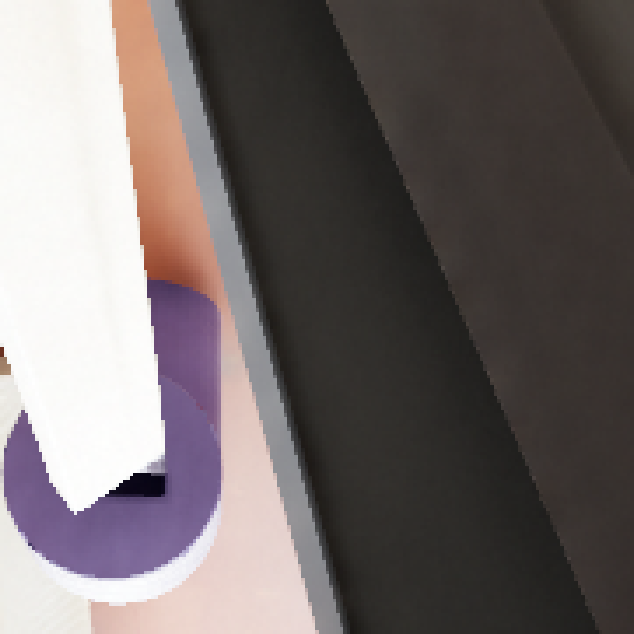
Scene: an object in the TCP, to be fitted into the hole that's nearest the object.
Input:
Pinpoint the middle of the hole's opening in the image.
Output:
(111, 470)

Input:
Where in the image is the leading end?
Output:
(107, 464)

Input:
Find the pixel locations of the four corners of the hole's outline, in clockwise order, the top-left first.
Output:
(57, 443), (166, 446), (165, 497), (55, 495)

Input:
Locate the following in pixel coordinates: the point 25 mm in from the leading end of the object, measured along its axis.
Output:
(98, 428)

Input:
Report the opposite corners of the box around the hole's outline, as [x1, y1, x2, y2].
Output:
[55, 443, 166, 497]

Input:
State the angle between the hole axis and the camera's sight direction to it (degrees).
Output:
12

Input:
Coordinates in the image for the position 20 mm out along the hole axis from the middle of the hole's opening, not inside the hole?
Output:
(104, 443)

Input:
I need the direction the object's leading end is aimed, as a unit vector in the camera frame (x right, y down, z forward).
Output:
[0.06, 0.25, 0.97]

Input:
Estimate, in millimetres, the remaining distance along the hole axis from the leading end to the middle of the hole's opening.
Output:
Unclear when looking along the axis: about 15 to 47 mm. A side view would help.

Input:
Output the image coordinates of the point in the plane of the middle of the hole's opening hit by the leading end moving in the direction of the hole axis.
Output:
(117, 501)

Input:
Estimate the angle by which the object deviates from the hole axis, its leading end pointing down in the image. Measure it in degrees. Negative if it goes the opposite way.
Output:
-1

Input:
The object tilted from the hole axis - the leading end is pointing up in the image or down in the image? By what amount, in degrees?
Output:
1 deg up

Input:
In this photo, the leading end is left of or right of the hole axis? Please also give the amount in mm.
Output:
0.9 mm right

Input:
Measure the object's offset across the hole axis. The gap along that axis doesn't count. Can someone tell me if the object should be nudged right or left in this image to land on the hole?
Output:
It should be nudged left.

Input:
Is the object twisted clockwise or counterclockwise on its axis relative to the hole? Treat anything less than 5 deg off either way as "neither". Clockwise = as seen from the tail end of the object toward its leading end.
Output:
Counterclockwise

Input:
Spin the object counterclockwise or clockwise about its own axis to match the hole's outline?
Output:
Clockwise

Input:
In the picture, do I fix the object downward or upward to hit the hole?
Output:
Fix it upward in the picture.

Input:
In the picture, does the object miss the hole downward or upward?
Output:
It misses downward in the picture.
